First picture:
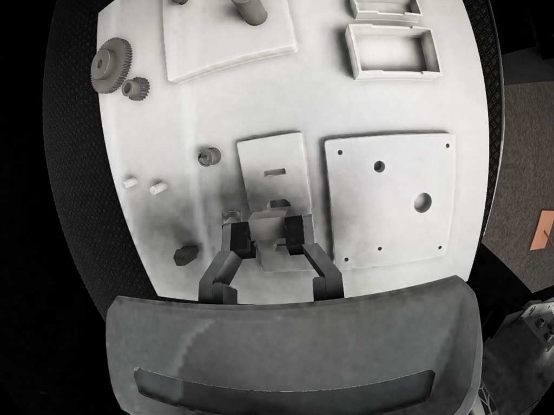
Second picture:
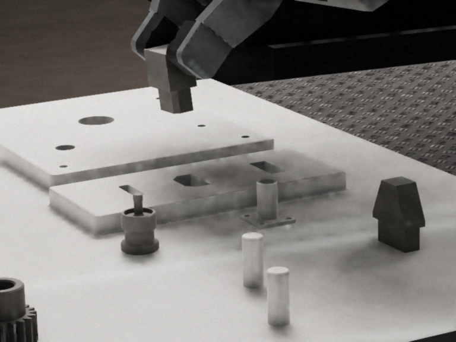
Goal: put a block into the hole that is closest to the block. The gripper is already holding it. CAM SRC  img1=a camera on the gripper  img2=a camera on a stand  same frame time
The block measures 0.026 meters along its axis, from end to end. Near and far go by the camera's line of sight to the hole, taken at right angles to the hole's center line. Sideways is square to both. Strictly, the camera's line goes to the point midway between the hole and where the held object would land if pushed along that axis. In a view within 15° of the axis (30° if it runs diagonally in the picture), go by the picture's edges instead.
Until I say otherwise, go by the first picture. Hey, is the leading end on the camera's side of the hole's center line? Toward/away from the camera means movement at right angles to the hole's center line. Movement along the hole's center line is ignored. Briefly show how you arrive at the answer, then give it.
The first picture: leading end at [273, 215], hole at [278, 205]
The second picture: leading end at [176, 109], hole at [189, 180]
Let g be the gap along the axis, d the offset away from the first picture's camera, and s the offset to the right in the first picture
s ≈ -0.4 mm
In the first picture it looks 6.9 mm out along the axis: 0.37 g + 0.93 d = 6.9
In the second picture it looks 29.7 mm out along the axis: 0.96 g - 0.03 d + 0.28 s = 29.7
Solving: g = 30.9 mm, d = -4.9 mm
Answer: Yes
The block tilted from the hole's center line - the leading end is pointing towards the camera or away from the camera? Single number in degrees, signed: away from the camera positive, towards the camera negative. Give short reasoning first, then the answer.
If it were straight, the block would be seen about 24° from end-on
It's seen about 18° from end-on
Its tail end leans 24 - 18 = 6° towards the camera, so its leading end points away from the camera
Answer: 6
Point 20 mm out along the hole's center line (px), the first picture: [274, 215]
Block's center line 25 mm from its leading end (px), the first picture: [268, 228]
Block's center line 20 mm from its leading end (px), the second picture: [169, 62]
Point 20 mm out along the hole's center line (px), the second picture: [188, 134]
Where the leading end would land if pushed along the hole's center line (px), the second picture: [178, 181]
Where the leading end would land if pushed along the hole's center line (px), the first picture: [280, 200]
